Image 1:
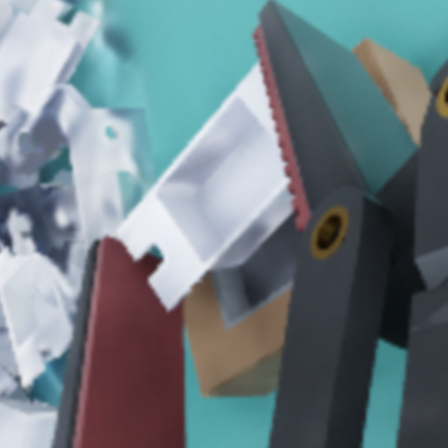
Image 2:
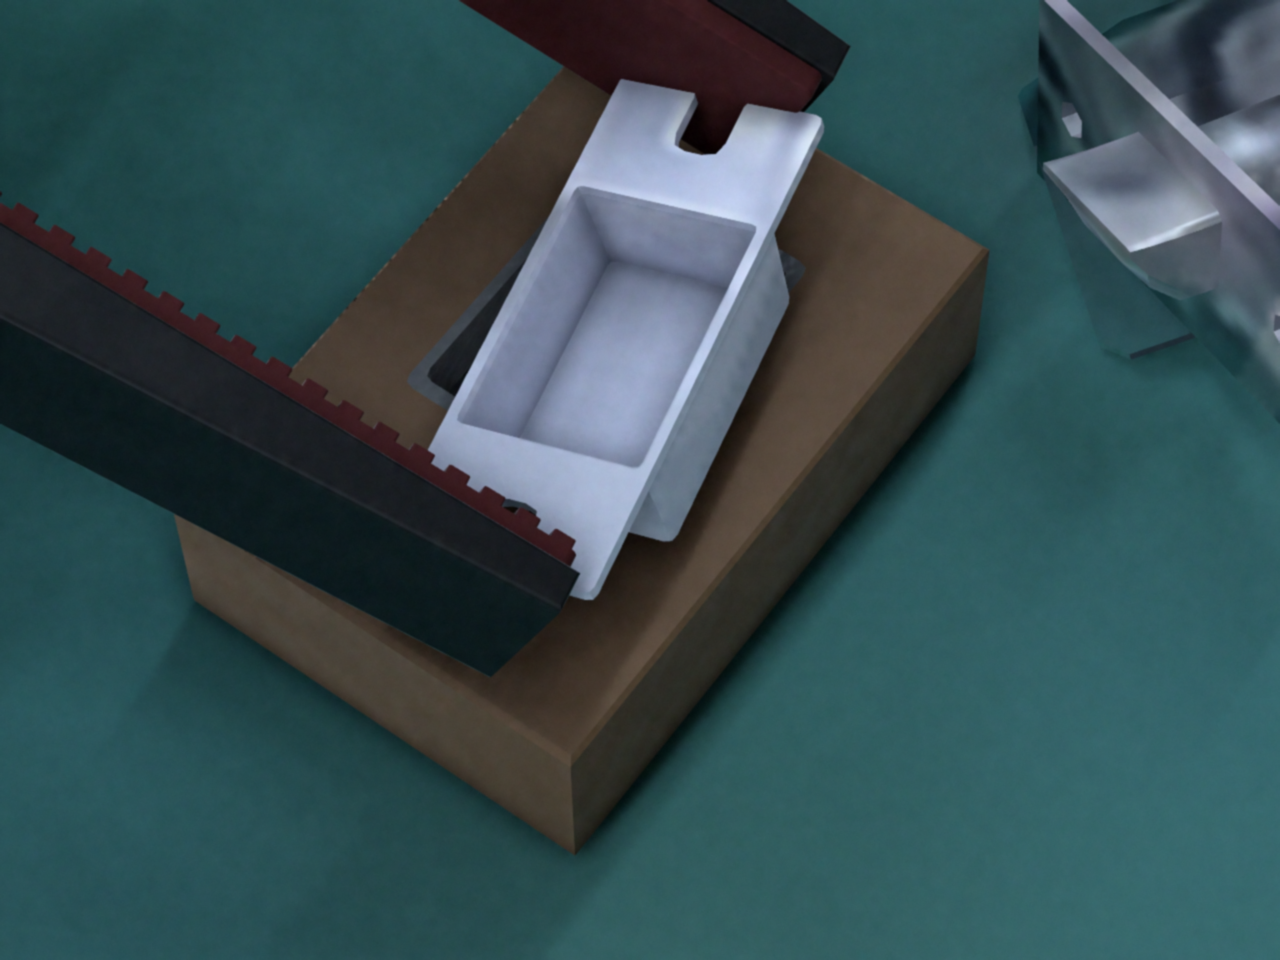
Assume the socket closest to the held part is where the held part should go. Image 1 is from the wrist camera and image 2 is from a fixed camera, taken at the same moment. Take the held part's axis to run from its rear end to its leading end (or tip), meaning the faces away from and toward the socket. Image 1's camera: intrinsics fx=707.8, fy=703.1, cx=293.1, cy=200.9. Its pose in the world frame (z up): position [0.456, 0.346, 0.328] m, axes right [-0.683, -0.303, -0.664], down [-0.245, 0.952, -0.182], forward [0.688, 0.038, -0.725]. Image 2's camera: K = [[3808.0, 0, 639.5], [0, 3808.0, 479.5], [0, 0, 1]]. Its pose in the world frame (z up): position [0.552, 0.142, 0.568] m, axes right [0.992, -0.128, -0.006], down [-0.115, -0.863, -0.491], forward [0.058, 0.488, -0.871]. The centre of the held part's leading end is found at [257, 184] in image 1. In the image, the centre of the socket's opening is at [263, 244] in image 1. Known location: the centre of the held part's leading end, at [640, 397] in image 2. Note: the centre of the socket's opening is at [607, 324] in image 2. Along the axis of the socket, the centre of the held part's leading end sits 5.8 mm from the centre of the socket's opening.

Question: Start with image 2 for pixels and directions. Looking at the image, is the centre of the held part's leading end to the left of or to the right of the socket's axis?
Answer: Right
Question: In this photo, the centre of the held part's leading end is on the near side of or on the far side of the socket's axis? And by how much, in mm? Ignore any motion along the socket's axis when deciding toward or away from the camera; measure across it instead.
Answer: 13 mm to the near side
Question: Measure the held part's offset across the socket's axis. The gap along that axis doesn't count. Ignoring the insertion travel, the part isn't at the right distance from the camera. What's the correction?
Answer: Move it farther from the camera.
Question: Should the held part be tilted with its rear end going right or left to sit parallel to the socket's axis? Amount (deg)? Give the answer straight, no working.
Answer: 14° right
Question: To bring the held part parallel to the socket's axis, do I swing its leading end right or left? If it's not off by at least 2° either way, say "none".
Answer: Left
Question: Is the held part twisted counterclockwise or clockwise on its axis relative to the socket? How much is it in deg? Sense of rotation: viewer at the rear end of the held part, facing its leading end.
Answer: 12° counterclockwise
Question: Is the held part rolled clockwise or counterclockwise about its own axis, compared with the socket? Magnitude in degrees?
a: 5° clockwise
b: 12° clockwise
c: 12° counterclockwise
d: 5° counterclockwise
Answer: c
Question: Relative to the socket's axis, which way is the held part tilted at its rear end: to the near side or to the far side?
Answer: Far side
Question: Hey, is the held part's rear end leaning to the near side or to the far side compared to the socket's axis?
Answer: Far side
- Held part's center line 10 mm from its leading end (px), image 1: [232, 182]
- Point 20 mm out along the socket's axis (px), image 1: [199, 231]
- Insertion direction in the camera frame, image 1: [0.66, 0.18, 0.72]
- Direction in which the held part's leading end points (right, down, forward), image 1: [0.51, 0.04, 0.86]
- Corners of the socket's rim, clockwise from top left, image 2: [609, 164], [790, 272], [606, 492], [423, 376]
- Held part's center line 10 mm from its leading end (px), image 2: [617, 346]
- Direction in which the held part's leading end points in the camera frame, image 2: [0.24, 0.52, 0.82]
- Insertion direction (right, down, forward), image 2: [0.01, 0.49, 0.87]
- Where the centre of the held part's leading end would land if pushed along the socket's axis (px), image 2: [641, 424]
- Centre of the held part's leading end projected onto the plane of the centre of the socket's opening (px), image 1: [274, 189]
